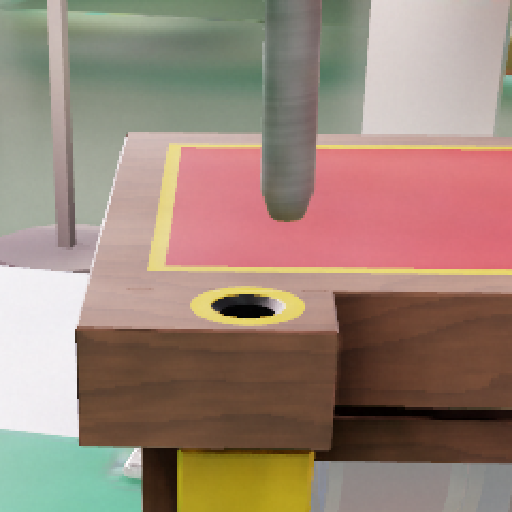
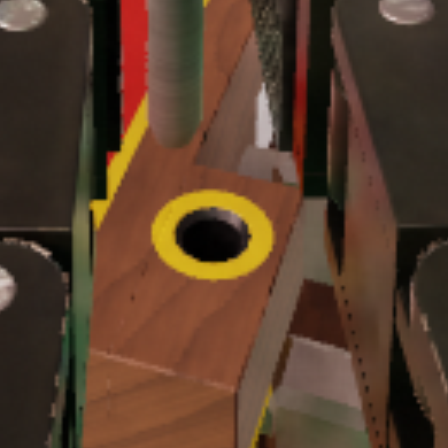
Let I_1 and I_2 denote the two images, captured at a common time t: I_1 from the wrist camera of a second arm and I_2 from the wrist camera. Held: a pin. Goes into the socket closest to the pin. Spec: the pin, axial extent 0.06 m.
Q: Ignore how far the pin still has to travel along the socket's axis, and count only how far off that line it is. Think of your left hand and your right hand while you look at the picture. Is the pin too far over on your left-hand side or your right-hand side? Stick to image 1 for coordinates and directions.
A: It's too far over on the right-hand side.
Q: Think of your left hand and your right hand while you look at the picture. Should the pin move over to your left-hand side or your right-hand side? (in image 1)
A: It should move over to the left-hand side.
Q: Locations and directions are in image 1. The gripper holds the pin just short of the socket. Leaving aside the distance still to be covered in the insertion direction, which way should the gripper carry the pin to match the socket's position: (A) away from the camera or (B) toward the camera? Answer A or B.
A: B
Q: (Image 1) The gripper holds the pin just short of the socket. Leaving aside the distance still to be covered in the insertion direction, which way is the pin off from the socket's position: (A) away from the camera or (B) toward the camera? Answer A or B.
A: A
